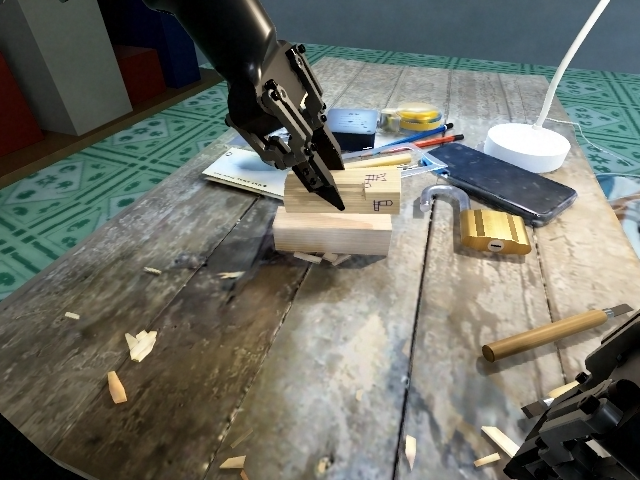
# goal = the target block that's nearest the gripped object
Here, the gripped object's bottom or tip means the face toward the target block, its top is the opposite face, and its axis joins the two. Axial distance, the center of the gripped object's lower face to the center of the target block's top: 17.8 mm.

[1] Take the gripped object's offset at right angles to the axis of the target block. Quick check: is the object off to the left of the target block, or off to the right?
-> It's off to the right.

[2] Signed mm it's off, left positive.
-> -9.3 mm

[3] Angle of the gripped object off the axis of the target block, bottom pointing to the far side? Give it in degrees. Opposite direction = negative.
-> +6.8

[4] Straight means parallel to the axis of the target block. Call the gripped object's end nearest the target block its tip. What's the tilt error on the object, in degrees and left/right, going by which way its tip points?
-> 7.5° right

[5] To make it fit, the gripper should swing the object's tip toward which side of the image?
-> Left

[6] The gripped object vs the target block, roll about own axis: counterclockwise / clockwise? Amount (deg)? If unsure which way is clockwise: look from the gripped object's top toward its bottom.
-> clockwise, 7.0 degrees

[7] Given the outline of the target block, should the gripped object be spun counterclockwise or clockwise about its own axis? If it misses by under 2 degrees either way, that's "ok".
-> counterclockwise
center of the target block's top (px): (332, 217)
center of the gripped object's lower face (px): (343, 202)
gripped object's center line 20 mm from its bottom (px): (341, 184)
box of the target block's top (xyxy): [272, 205, 392, 230]
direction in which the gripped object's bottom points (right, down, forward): [0.14, 0.69, 0.71]
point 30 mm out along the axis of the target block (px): (333, 189)
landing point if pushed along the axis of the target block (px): (342, 218)
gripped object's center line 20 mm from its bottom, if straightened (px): (344, 182)
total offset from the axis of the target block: 9.3 mm
